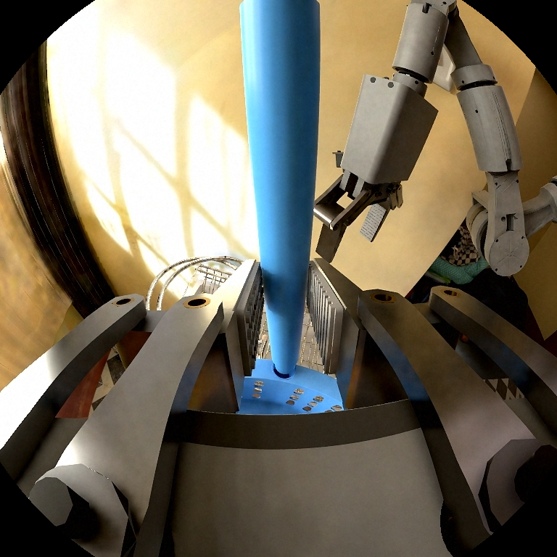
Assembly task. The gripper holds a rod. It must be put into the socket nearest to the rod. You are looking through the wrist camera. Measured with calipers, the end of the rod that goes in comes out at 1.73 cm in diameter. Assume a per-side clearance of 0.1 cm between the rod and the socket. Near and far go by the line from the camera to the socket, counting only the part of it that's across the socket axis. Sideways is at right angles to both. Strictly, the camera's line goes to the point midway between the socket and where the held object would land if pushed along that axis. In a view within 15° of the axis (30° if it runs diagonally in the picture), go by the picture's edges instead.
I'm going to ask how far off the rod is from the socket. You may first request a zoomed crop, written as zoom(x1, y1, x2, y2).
zoom(220, 310, 320, 410)
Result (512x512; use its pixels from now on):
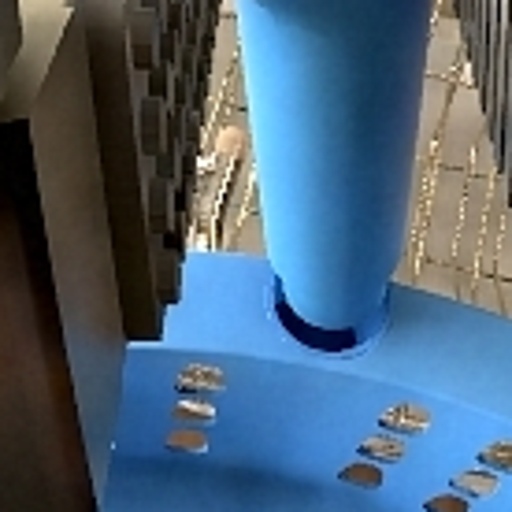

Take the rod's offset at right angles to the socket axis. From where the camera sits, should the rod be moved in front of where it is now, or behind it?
in front
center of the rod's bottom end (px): [335, 283]
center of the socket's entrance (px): [331, 297]
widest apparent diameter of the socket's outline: 115 px
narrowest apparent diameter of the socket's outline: 105 px
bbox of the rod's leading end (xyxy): [283, 237, 386, 331]
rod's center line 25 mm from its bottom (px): [335, 221]
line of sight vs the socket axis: 22 deg
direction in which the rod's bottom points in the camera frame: [0.03, 0.69, 0.72]
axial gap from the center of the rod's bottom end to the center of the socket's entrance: 0.002 m
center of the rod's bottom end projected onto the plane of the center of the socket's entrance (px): [333, 287]
